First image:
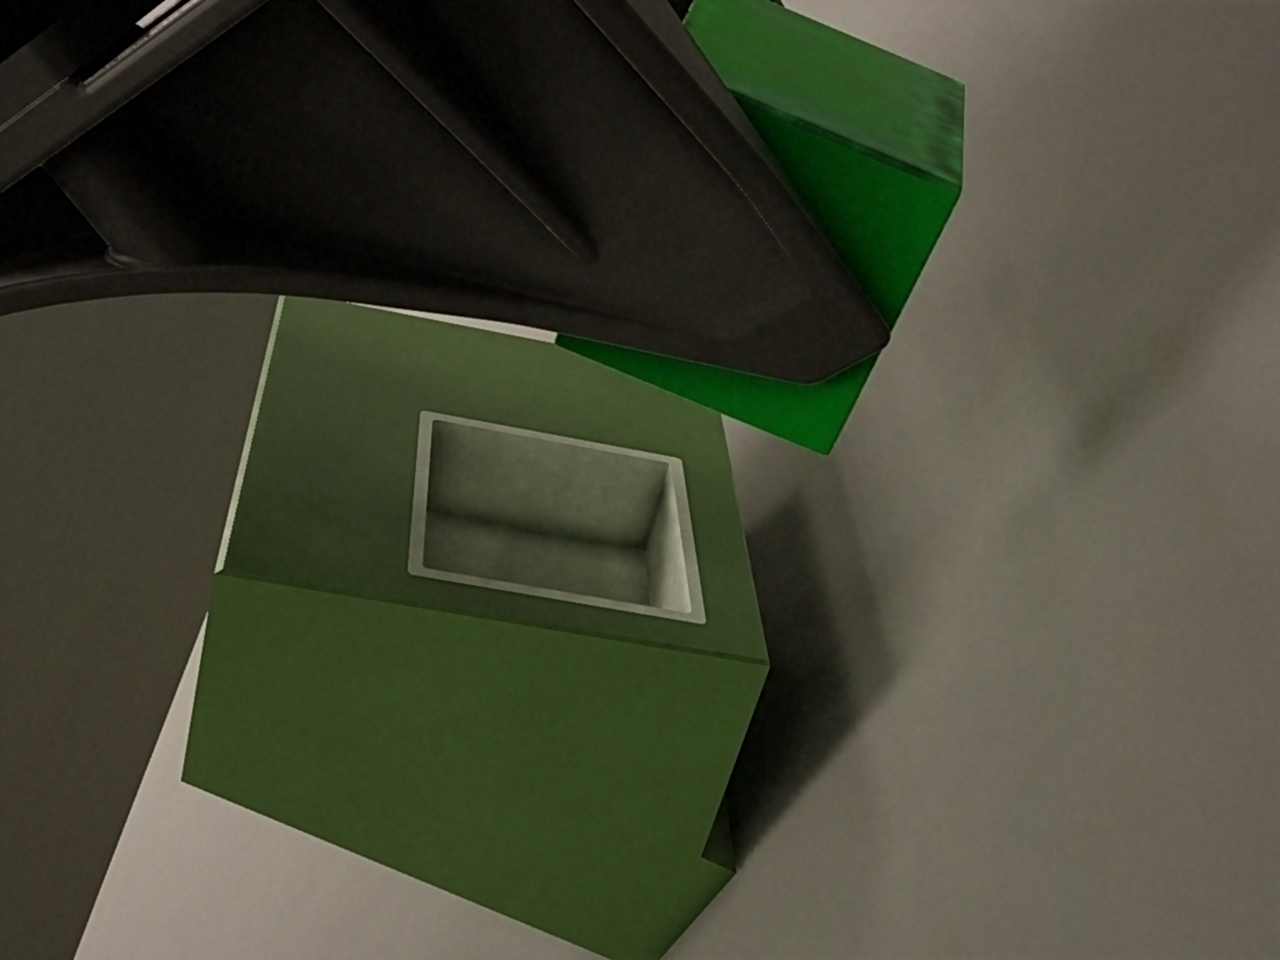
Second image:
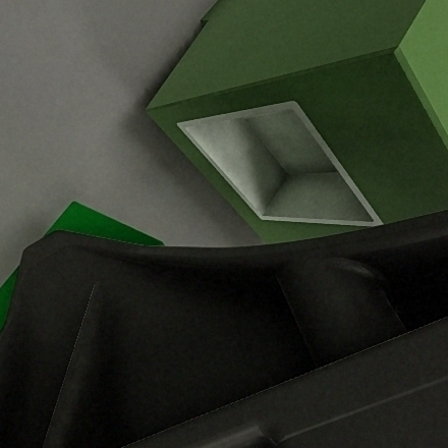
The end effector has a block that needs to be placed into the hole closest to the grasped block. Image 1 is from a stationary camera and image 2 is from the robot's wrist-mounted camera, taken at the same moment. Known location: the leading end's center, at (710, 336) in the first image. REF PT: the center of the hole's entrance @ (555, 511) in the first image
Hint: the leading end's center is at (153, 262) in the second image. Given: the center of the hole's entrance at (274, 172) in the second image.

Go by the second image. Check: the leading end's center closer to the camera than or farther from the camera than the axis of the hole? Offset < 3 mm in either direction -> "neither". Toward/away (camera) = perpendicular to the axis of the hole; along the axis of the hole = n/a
Farther

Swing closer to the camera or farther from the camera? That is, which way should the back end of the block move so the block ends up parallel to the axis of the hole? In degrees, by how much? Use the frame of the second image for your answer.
3° closer

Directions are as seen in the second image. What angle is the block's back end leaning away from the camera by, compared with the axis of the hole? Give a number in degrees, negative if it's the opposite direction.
3

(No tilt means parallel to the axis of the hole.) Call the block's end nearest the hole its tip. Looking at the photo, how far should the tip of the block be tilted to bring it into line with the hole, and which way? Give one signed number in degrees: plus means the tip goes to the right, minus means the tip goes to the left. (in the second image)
-5°

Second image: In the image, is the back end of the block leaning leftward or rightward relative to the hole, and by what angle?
Leftward, 5°

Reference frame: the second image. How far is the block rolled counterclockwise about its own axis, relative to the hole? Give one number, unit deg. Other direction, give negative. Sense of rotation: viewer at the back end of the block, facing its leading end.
-13

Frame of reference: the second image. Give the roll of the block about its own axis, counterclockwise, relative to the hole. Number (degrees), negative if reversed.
-13
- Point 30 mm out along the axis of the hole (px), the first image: (604, 334)
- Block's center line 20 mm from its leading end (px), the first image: (766, 208)
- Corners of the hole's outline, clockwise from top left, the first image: (432, 418), (670, 463), (691, 613), (422, 567)
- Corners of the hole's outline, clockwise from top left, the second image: (184, 127), (292, 108), (375, 222), (262, 215)
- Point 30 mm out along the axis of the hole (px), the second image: (217, 264)
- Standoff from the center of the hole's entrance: 37 mm
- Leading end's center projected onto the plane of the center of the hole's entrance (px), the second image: (224, 154)
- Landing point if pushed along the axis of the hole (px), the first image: (641, 558)
